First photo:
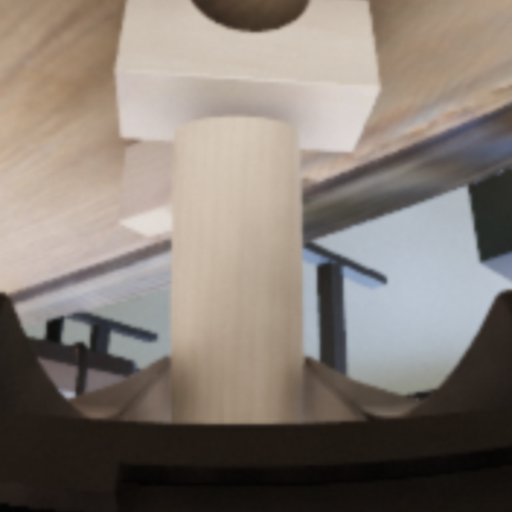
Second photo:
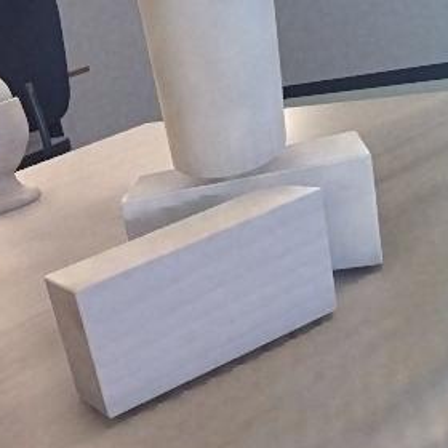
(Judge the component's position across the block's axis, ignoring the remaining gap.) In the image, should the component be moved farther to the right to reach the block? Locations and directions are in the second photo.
Yes
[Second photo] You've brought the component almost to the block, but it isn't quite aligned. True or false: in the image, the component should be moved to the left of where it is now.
False
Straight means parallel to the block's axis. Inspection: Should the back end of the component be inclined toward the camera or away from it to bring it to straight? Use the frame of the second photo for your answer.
The back end should be inclined 16.5° away from the camera.
